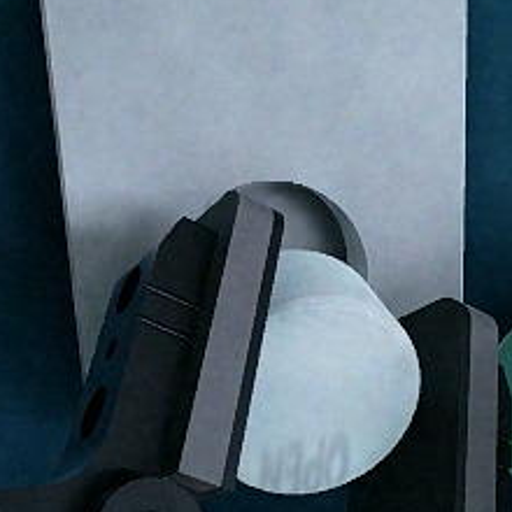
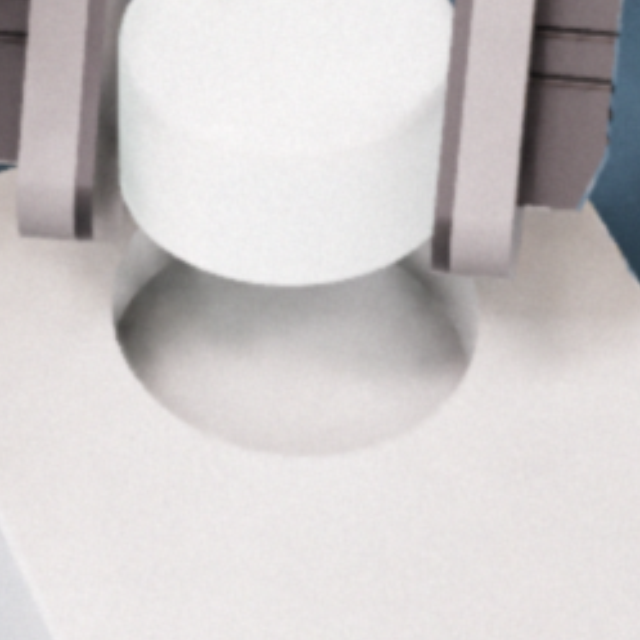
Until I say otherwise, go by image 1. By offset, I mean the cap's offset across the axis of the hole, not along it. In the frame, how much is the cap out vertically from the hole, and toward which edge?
6 mm, toward the bottom edge
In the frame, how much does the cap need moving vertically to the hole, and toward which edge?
6 mm, toward the top edge
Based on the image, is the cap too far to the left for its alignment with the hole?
Yes
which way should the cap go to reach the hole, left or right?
right
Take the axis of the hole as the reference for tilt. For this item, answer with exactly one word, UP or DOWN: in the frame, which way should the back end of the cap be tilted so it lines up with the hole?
UP
